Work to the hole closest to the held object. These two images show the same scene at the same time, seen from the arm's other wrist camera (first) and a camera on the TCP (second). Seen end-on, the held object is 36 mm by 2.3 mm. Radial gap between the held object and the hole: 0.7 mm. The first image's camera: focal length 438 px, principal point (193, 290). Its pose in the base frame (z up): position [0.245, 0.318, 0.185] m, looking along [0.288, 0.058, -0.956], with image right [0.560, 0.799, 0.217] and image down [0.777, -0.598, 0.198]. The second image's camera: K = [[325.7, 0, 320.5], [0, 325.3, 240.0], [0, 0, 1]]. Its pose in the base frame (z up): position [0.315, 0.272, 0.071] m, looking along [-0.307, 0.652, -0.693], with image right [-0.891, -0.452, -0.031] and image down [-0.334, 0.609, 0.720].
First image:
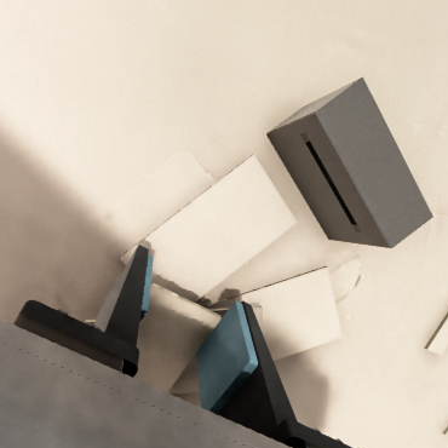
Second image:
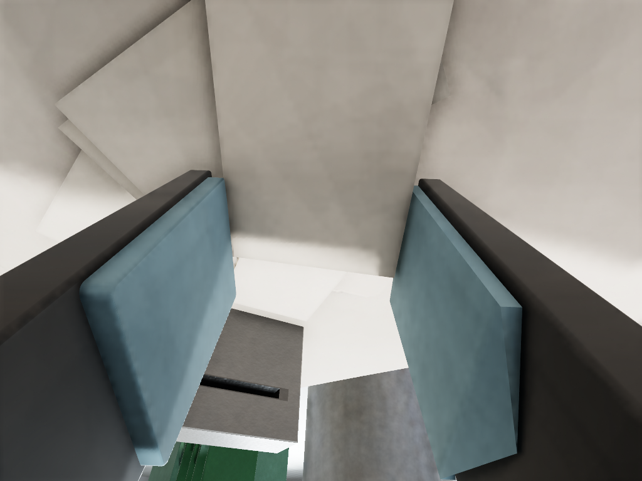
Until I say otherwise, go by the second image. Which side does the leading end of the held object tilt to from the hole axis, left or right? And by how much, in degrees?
23° right
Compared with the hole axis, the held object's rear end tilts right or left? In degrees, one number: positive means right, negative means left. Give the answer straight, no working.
-23
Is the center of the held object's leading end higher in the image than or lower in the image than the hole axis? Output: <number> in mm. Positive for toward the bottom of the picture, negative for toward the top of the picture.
-3.5
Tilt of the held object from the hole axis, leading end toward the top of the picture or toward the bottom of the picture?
Down
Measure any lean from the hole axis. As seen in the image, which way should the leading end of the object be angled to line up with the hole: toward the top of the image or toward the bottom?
top
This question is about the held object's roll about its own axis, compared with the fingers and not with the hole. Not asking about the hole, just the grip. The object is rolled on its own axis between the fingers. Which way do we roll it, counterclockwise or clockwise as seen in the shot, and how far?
Counterclockwise, 7°
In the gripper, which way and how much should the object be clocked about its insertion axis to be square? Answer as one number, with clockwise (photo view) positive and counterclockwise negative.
-7°
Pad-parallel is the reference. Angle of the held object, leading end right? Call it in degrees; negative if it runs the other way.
-1
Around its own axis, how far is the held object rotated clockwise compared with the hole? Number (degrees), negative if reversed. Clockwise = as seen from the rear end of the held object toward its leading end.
12
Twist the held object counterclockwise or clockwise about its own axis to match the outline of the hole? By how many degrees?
12° counterclockwise
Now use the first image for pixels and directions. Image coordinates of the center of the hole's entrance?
(331, 184)
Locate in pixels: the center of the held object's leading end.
(183, 298)
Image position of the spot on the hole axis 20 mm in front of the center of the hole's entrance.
(290, 215)
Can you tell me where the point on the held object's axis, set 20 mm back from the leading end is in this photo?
(156, 338)
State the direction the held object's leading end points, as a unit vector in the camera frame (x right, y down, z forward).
[0.54, -0.78, -0.31]
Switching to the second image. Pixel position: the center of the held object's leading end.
(311, 264)
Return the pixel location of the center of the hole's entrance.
(230, 384)
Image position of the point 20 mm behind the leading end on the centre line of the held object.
(316, 177)
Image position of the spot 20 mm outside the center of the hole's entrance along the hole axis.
(247, 364)
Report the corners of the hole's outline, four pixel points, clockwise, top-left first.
(178, 369), (279, 388), (278, 398), (175, 380)
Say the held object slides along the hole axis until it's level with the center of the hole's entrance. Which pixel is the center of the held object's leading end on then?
(226, 373)
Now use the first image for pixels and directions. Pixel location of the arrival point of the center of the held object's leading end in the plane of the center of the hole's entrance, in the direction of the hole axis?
(329, 189)
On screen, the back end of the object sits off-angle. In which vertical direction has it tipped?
Down
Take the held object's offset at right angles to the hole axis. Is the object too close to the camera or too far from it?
Too far
